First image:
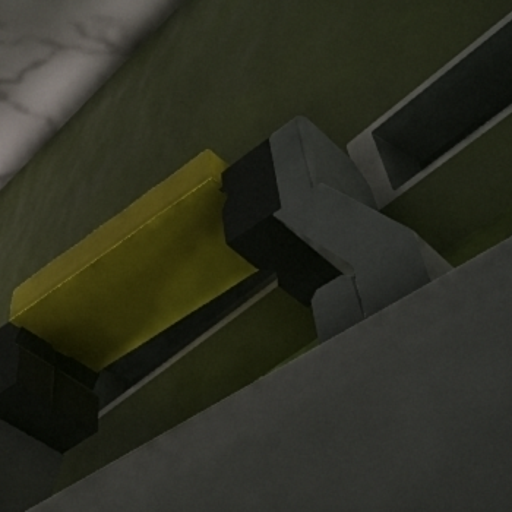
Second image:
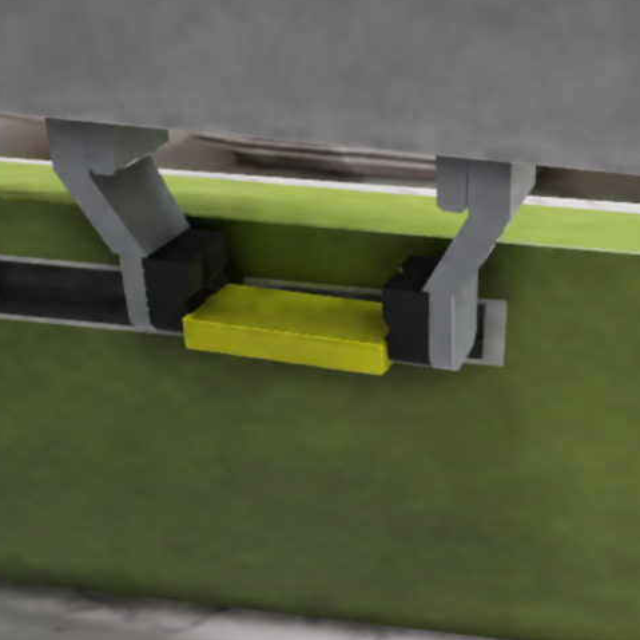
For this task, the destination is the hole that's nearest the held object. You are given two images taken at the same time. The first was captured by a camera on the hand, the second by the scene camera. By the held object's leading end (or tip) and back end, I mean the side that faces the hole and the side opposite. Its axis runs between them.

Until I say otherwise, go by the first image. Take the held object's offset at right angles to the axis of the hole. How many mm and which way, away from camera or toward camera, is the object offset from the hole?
10.2 mm toward the camera.
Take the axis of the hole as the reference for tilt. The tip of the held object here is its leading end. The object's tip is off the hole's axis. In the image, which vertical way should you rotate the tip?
Up
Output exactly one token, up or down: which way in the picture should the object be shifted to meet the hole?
down
